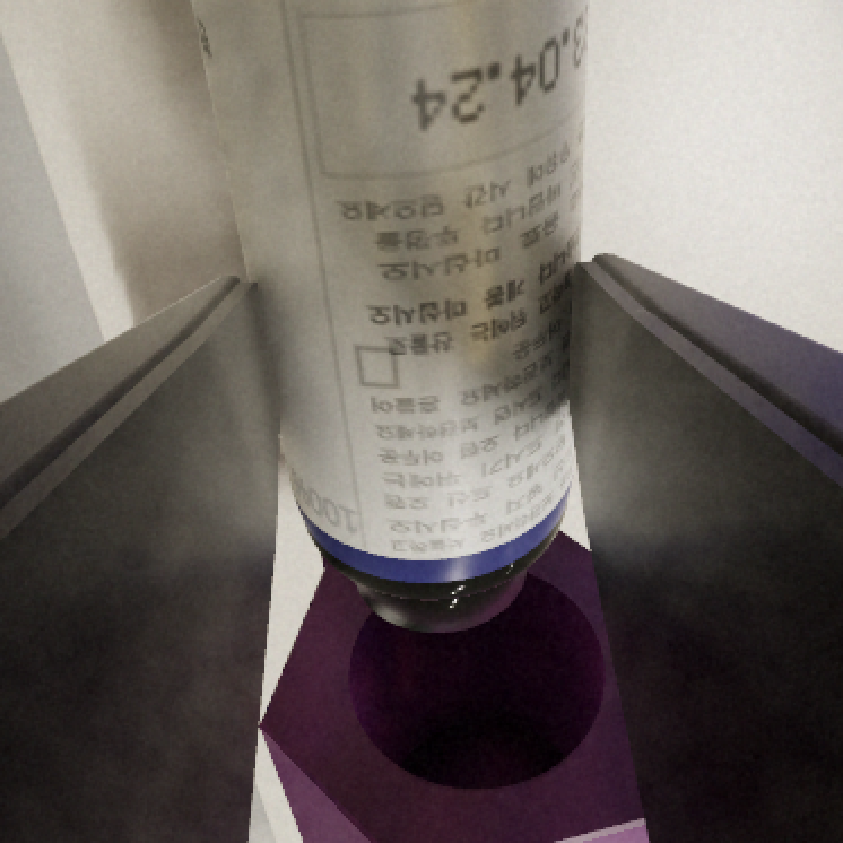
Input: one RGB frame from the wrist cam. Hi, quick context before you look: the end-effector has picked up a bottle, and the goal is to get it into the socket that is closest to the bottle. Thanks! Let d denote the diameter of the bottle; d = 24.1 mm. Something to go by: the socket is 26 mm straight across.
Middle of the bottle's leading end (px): (440, 563)
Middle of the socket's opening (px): (475, 667)
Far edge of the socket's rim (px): (464, 564)
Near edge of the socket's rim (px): (487, 789)
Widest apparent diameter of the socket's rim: 256 px
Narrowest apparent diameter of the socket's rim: 224 px
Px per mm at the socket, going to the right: 9.8
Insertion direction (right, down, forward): [0.10, 0.69, 0.72]
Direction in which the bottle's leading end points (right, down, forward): [0.09, 0.76, 0.65]
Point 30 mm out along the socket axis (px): (460, 475)
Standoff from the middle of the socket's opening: 16 mm
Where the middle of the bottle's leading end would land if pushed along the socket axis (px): (449, 655)

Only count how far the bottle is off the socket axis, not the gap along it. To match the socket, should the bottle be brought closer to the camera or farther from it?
Closer

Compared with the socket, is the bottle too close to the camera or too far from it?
Too far

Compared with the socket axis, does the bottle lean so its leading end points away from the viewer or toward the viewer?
Toward

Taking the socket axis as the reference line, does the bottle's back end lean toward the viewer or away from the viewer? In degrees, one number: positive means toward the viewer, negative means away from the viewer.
-6
